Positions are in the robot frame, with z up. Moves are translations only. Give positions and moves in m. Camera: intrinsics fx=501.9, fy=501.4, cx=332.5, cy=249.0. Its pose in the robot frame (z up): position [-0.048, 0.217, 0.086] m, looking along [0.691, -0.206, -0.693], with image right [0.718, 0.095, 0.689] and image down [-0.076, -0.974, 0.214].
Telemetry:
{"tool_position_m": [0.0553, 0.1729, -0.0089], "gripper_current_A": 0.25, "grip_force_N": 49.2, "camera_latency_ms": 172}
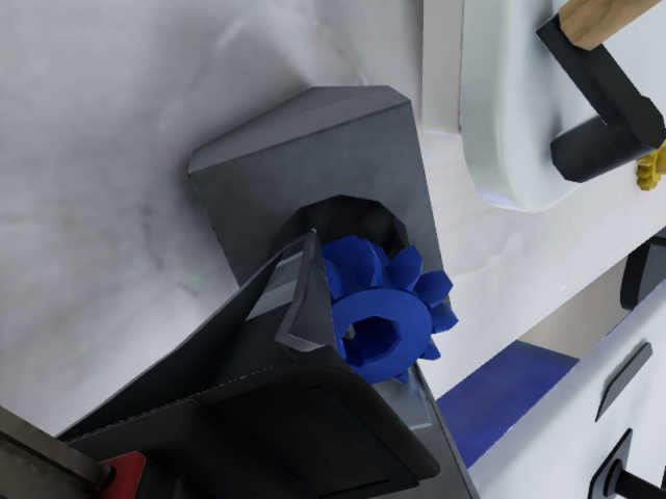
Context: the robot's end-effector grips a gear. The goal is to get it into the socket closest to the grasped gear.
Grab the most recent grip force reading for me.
49.2 N

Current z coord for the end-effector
-0.0089 m
